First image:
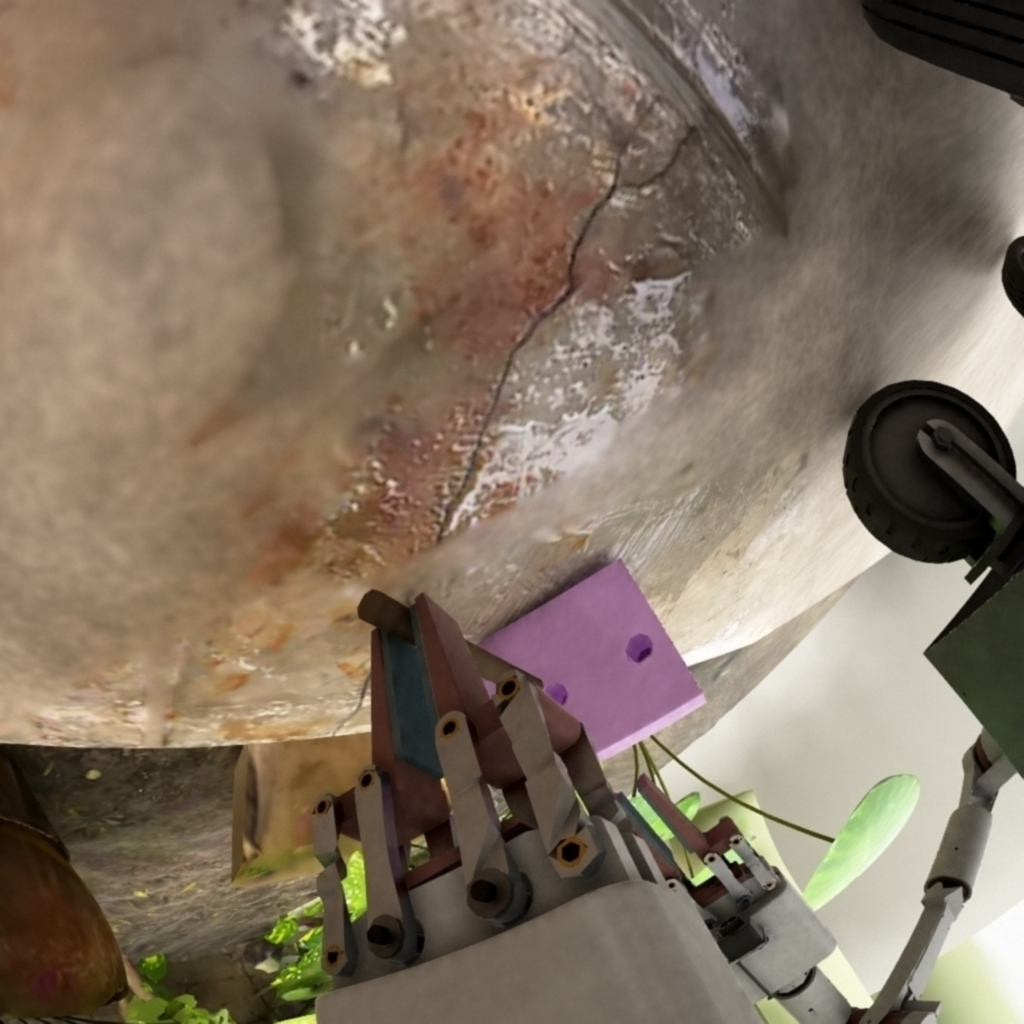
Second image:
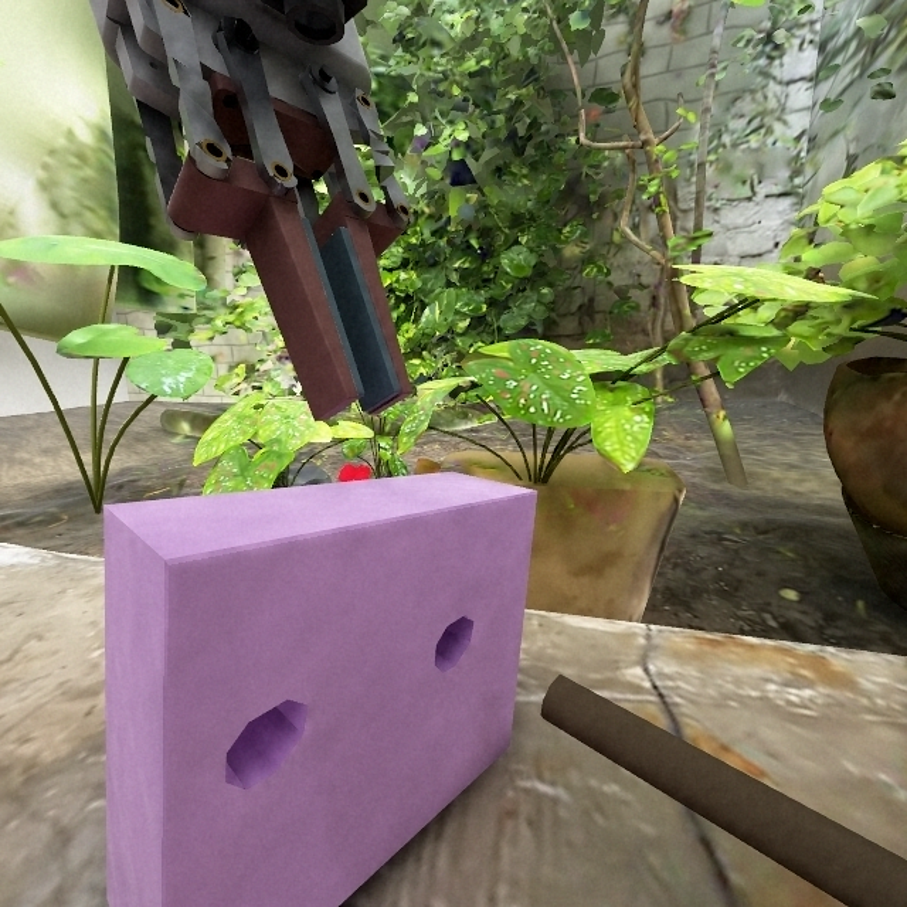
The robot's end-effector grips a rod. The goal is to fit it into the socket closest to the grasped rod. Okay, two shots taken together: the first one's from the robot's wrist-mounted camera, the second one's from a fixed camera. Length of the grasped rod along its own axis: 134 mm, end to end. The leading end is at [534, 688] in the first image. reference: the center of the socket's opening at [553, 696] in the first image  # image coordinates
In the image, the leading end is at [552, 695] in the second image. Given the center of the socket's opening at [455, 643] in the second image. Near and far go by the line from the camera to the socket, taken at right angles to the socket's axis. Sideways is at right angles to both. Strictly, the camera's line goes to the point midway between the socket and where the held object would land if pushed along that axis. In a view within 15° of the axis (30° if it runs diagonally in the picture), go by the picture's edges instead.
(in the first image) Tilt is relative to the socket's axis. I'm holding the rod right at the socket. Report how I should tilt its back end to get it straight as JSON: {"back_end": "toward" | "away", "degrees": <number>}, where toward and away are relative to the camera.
{"back_end": "toward", "degrees": 3}

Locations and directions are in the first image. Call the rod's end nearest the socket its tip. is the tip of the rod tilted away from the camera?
no

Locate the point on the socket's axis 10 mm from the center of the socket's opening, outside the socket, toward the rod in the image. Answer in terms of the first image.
[548, 694]

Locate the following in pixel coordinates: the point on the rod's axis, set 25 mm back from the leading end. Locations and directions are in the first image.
[513, 678]

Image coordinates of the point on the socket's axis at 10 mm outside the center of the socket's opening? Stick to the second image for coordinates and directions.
[481, 657]

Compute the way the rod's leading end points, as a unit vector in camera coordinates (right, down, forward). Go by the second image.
[-0.77, -0.19, 0.61]

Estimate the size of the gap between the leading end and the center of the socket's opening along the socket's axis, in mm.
32.4

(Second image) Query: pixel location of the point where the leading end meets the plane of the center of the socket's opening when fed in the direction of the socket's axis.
[455, 642]

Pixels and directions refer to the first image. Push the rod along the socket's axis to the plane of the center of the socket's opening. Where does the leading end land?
[553, 697]
